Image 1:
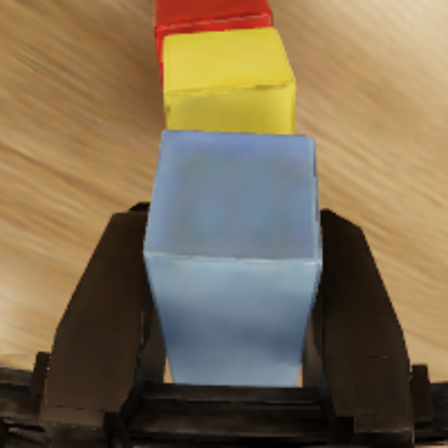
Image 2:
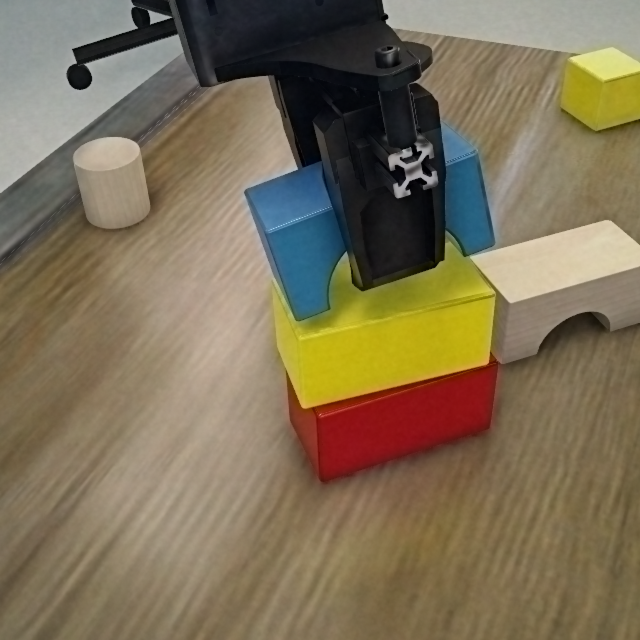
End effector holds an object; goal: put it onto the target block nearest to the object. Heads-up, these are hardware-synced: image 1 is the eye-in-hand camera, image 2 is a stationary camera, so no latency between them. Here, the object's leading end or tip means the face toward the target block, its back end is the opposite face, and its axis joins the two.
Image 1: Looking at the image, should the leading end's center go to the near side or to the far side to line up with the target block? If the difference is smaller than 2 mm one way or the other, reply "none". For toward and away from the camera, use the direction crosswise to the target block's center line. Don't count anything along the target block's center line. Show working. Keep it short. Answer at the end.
Image 1: leading end at (238, 221), target block at (233, 196)
Image 2: leading end at (381, 260), target block at (381, 284)
Let g be the gap along the axis, d the offset away from image 1's camera, and s the offset to the right in image 1
s ≈ 0.1 mm
In image 1 it looks 6.0 mm out along the axis: 0.66 g + 0.75 d = 6.0
In image 2 it looks 7.0 mm out along the axis: 0.79 g - 0.28 d - 0.55 s = 7.0
Solving: g = 9.0 mm, d = 0.1 mm
Answer: none
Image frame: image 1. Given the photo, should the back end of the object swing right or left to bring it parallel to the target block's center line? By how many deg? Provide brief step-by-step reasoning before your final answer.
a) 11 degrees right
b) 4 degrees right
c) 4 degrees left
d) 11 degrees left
Leading end at (238, 221)
20 mm back along its center line: (234, 297)
If it were straight, that would be at (250, 286)
The difference has a component of 18.1 px left
At about 4.78 px/mm, that's 18.1 / 4.78 = 3.8 mm
Its back end leans asin(3.8 / 20) = 11° that way, so its leading end points right
Answer: a
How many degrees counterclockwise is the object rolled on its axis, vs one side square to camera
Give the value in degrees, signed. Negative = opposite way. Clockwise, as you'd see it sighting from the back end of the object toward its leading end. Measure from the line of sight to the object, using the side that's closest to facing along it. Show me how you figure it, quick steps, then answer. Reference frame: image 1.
Across its leading end, its midline runs from (172, 218) to (304, 223)
Square to the camera, that would run from (172, 217) to (303, 224)
So it's rolled about 1° counterclockwise
Answer: 1
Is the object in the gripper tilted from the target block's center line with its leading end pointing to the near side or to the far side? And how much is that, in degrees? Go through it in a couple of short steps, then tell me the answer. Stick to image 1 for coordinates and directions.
Leading end at (238, 221)
20 mm back along its center line: (234, 297)
If it were straight, that would be at (250, 286)
The difference has a component of 10.6 px to the far side
At about 3.07 px/mm, that's 10.6 / 3.07 = 3.5 mm
Its back end leans asin(3.5 / 20) = 10° that way, so its leading end points to the near side
Answer: 10 degrees to the near side
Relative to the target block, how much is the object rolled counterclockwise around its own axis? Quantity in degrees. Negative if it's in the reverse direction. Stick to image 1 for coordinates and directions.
-1
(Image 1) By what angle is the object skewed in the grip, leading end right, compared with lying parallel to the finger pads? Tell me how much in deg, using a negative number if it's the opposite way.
1
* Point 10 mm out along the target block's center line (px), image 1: (238, 224)
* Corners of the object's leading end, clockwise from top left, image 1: (162, 127), (316, 133), (294, 288), (181, 284)
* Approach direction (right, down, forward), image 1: [-0.18, -0.52, 0.83]
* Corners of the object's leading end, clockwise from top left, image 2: (273, 275), (457, 204), (499, 244), (296, 323)
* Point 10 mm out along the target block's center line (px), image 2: (382, 257)
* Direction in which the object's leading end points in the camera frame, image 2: [0.27, 0.80, 0.54]
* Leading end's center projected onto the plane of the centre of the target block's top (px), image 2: (381, 284)
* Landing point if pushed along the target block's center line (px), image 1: (233, 196)
